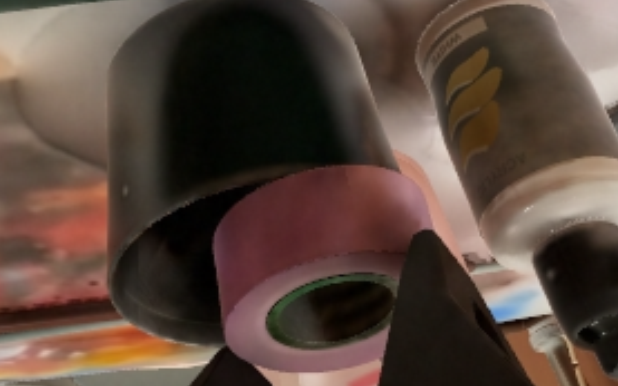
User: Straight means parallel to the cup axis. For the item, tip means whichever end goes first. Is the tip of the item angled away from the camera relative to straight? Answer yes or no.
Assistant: yes
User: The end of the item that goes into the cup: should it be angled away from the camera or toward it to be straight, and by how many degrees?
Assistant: Toward the camera, 2°
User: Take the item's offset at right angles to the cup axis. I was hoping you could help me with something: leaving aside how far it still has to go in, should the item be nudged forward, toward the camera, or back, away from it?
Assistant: back
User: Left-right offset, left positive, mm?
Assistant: -12.0 mm
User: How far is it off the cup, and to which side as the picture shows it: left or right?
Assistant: 12.0 mm to the right
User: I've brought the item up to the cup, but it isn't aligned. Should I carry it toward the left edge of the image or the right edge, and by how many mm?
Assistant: The left edge, 12.0 mm
